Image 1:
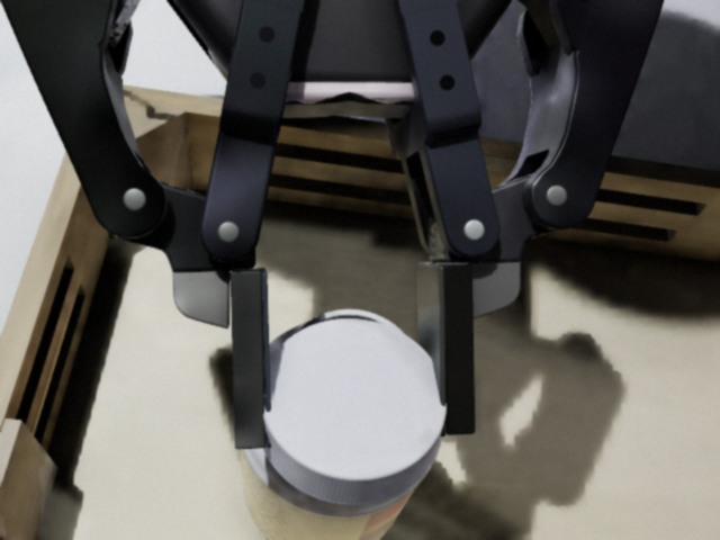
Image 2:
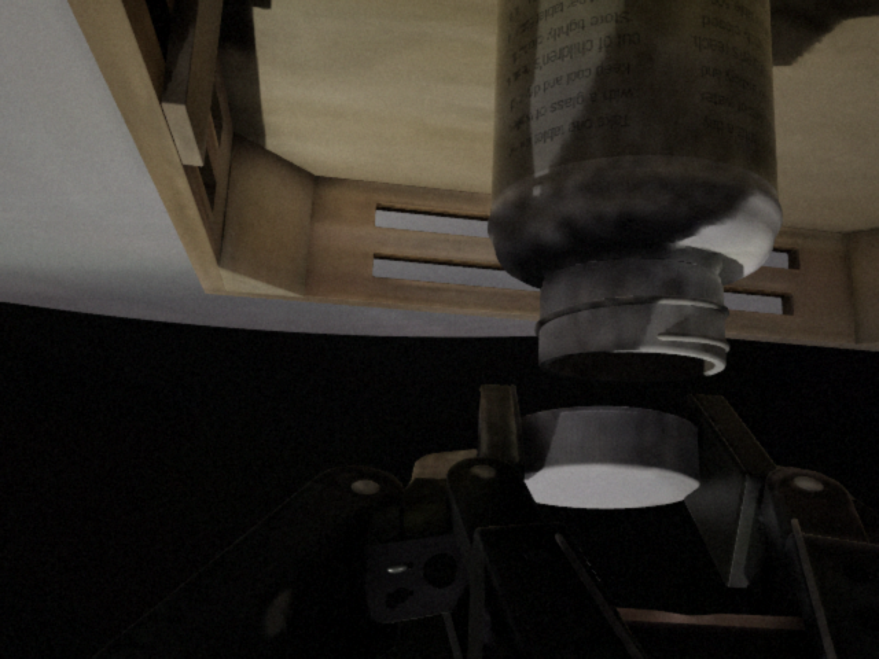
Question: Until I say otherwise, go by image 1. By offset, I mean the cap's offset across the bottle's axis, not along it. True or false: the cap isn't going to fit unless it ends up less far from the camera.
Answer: False
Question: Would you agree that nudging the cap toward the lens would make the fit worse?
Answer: Yes
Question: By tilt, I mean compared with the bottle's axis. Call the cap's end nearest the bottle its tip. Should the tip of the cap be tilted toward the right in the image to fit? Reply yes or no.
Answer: no
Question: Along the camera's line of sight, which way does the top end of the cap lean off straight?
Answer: Away from the camera
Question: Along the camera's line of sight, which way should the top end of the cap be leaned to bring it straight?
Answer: Toward the camera
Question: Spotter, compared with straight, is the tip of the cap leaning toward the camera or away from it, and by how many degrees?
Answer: Toward the camera, 10°
